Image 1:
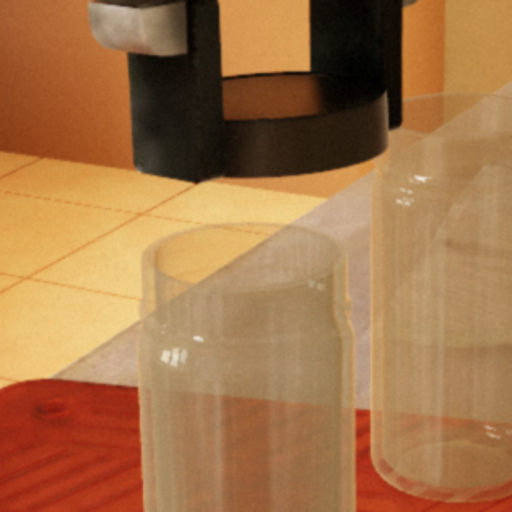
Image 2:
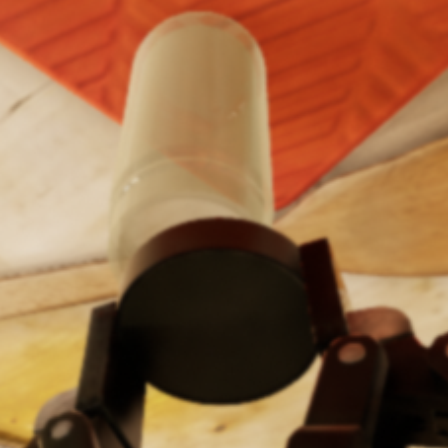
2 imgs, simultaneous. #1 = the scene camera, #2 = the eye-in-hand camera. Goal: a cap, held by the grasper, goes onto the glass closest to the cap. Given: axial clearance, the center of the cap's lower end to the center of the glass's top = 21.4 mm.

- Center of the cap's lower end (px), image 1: (270, 150)
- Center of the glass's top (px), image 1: (243, 255)
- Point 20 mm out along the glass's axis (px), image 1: (241, 166)
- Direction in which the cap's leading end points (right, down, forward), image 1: [0.08, 0.95, 0.29]
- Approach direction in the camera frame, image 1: [0.05, 0.93, 0.36]
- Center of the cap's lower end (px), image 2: (218, 301)
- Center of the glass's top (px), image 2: (188, 257)
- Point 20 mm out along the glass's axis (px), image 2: (185, 308)
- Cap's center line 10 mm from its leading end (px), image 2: (218, 327)
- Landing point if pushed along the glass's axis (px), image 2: (219, 247)
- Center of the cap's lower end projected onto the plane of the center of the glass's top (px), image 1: (272, 243)
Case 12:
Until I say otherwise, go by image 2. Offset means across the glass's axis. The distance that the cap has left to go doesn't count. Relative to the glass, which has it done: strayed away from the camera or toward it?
toward
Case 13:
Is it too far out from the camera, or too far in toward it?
Too far in toward the camera, 4 mm.
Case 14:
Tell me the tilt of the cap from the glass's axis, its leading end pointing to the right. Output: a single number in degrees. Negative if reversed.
0
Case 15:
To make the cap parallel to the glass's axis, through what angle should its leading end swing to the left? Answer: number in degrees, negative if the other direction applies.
0
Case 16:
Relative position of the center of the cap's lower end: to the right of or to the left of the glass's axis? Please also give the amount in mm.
Right, 8 mm
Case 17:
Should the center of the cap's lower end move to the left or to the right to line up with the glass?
Left
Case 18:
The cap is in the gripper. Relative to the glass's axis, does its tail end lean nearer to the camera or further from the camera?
Nearer
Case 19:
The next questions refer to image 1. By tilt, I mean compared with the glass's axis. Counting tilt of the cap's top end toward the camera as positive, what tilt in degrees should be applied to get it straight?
4°
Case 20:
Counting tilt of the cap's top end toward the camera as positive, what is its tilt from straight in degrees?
-4°
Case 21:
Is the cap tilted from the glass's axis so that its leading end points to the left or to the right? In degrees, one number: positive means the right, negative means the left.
2
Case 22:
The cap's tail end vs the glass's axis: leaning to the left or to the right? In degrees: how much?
Left, 2°
